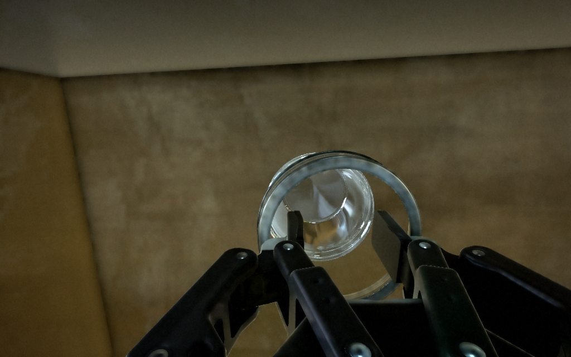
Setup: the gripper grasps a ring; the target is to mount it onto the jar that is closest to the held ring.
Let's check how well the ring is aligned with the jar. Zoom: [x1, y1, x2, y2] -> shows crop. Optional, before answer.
[230, 80, 470, 320]
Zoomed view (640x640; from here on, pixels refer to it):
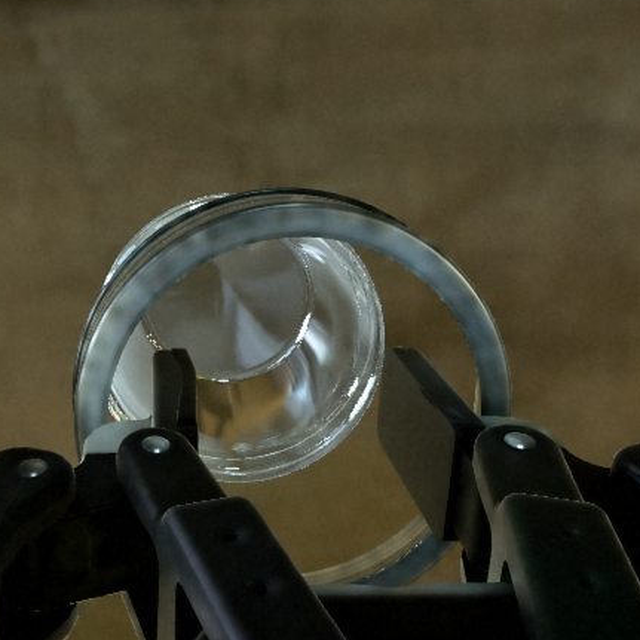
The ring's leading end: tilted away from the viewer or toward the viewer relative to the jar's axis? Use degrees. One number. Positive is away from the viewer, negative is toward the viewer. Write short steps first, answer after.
If it were straight, the ring would be seen about 22° from end-on
It's seen about 22° from end-on
Its tail end leans 22 - 22 = 0°
Answer: 0
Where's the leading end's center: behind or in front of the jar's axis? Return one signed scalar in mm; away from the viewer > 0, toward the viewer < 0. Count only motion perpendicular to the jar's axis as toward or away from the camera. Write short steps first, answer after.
Leading end at (279,393), jar at (239,350)
Gap along the axis ≈ 56.9 mm
Pushed straight on, it lands at (252,320)
Its miss has a component of 24.5 px toward the viewer
Scale that way ≈ 3.37 px/mm
Offset = 24.5 / 3.37 = 7.3 mm
Answer: -7.3
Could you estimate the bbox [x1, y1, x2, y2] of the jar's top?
[96, 207, 384, 482]
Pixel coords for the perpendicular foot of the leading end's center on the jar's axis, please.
(262,431)
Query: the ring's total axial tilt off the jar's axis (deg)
3°
